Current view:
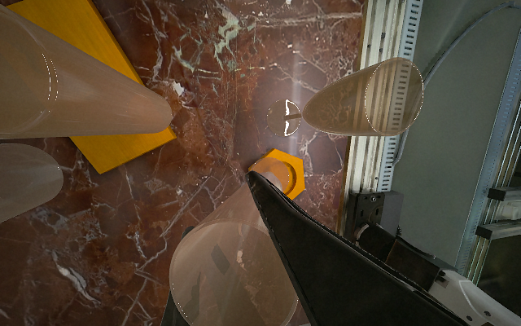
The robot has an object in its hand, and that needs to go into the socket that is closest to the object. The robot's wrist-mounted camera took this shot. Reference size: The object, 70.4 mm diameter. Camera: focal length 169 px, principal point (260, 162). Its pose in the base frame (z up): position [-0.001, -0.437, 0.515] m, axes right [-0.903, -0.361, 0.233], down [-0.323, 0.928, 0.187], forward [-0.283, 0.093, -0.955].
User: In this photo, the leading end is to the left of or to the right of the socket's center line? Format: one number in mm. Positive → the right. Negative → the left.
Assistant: -25.6

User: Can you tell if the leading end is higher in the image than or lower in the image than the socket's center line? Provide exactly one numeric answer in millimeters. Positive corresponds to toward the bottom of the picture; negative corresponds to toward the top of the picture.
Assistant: -12.5

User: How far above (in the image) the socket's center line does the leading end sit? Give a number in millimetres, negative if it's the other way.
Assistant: 12.5

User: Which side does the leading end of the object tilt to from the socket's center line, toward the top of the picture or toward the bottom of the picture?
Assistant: down

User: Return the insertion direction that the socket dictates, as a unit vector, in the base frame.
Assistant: [0.00, 0.00, -1.00]

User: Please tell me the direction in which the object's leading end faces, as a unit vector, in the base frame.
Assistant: [-0.35, 0.00, -0.94]

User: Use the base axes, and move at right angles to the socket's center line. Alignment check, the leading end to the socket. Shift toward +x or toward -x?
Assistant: -x

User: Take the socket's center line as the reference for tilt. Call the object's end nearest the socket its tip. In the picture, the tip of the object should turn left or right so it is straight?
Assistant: left

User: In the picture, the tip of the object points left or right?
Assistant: right
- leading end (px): (269, 177)
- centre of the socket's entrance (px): (278, 180)
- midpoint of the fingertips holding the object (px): (224, 206)
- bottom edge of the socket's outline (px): (278, 198)
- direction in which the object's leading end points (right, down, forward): [0.10, -0.06, 0.99]
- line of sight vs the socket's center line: 25.8°

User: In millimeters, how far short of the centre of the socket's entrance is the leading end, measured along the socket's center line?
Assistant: Can't tell exactly from this far: roughly 12 to 46 mm. A closer look would settle it.
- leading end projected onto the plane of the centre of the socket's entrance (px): (266, 174)
